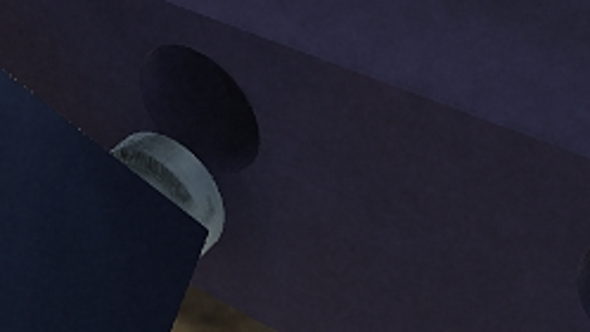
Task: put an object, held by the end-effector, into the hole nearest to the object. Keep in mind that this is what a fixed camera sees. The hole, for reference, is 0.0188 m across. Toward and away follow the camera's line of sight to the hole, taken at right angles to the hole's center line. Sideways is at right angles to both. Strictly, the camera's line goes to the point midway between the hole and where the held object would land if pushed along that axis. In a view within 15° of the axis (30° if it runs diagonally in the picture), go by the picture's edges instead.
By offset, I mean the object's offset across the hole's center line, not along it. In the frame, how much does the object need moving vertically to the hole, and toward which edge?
5.1 mm, toward the top edge

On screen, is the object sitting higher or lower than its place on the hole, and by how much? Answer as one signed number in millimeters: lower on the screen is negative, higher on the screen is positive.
-5.1 mm

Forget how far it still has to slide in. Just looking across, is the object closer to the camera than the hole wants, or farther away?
farther away

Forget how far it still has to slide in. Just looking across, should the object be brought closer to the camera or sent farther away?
closer

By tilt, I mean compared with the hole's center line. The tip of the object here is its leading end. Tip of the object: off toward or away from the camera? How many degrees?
Away, 5.1°

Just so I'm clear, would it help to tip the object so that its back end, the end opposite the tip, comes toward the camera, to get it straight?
No
